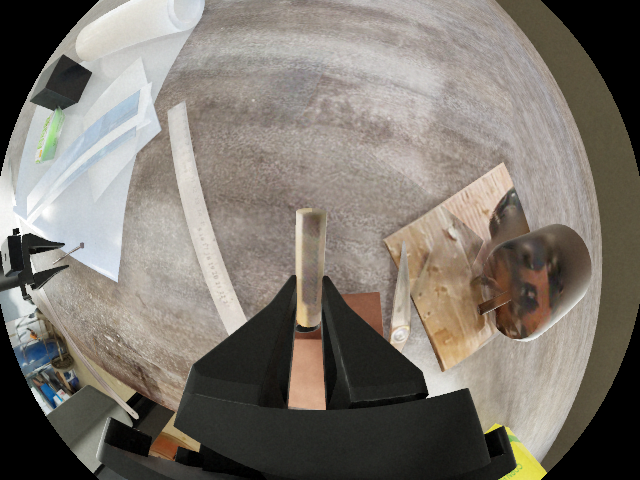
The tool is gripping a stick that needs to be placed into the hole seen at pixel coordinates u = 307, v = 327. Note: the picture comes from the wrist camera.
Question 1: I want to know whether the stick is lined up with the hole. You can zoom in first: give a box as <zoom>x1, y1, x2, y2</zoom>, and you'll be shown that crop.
<zoom>230, 240, 370, 380</zoom>
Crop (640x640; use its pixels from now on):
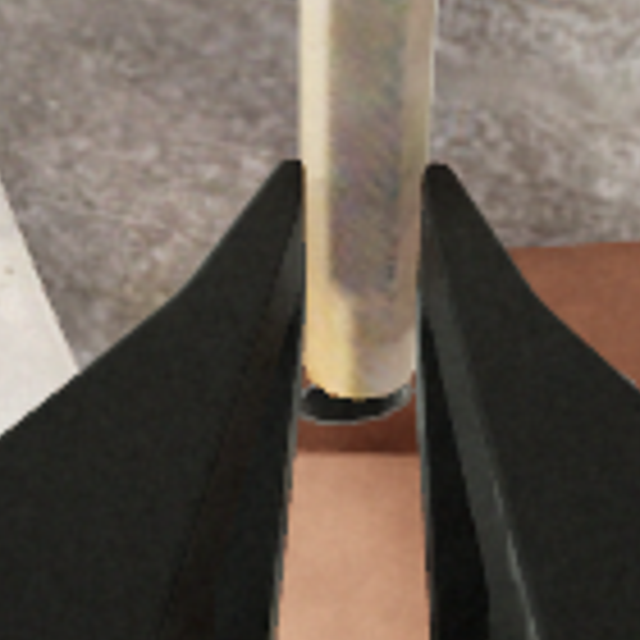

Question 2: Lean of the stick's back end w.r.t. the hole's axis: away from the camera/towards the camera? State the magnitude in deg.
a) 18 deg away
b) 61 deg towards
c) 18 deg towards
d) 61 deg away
c

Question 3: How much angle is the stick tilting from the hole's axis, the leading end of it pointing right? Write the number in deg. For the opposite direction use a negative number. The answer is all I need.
-7

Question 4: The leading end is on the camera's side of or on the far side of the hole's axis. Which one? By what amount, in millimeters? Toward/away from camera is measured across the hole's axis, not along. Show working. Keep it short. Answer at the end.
Leading end at (359, 362), hole at (352, 398)
Gap along the axis ≈ 9.8 mm
Pushed straight in, it lands at (369, 430)
Its miss has a component of 34.7 px towards the camera
Scale that way ≈ 3.26 px/mm
Offset = 34.7 / 3.26 = 10.6 mm
So: 10.6 mm to the camera's side

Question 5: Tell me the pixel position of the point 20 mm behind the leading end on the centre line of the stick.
(361, 231)

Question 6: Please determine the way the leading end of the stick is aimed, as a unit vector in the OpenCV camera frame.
[-0.04, 0.93, 0.36]

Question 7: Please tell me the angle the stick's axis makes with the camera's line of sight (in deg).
49

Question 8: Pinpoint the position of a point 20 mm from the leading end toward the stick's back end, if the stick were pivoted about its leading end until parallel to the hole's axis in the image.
(338, 211)
